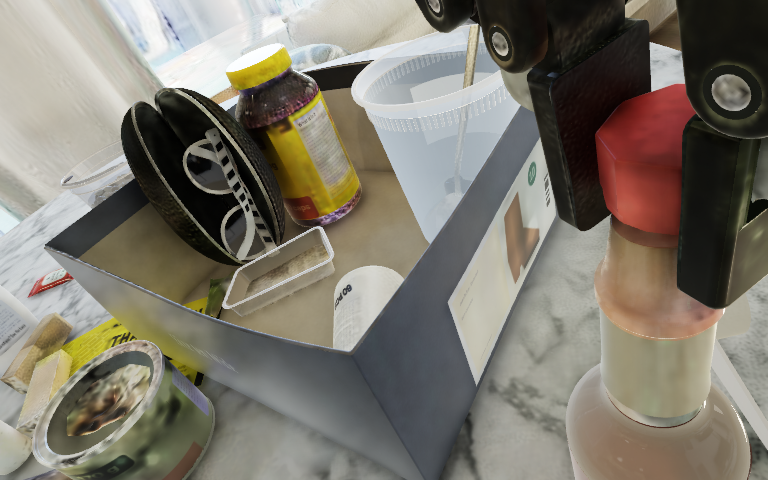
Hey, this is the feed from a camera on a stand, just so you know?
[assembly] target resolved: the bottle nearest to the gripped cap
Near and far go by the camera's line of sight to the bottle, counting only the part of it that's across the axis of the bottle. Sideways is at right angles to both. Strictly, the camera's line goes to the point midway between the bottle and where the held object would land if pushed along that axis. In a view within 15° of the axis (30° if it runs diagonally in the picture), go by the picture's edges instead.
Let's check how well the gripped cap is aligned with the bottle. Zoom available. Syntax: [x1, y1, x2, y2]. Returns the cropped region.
[528, 80, 768, 320]
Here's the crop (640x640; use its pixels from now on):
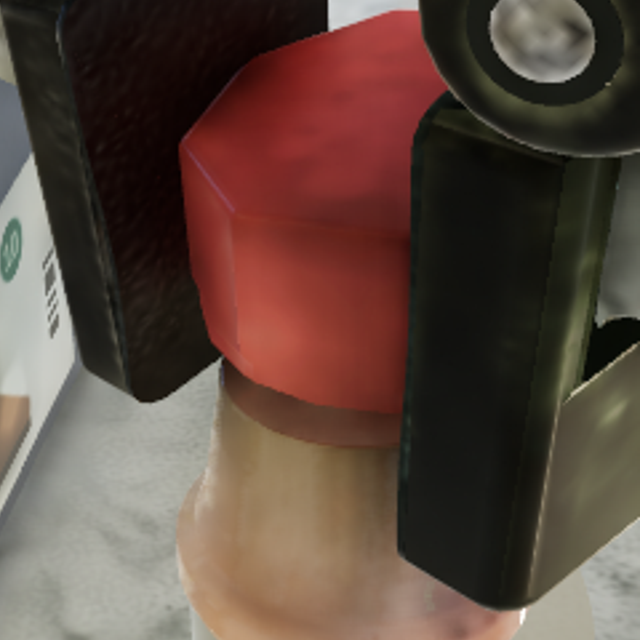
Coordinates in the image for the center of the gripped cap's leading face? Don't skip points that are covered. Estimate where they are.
(394, 287)
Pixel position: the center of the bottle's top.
(354, 364)
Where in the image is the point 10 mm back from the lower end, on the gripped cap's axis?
(398, 171)
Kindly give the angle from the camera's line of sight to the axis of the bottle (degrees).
50°
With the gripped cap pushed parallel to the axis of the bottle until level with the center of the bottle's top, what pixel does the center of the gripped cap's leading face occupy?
(387, 371)
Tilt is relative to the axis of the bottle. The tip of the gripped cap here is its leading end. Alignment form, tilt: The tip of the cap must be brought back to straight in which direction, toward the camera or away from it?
The tip must be brought back 4° toward the camera.
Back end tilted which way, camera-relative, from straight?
Toward the camera.
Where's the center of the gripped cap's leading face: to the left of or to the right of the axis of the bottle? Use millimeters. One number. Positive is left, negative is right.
-2.2
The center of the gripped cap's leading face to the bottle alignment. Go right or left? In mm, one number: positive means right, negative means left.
-2.2
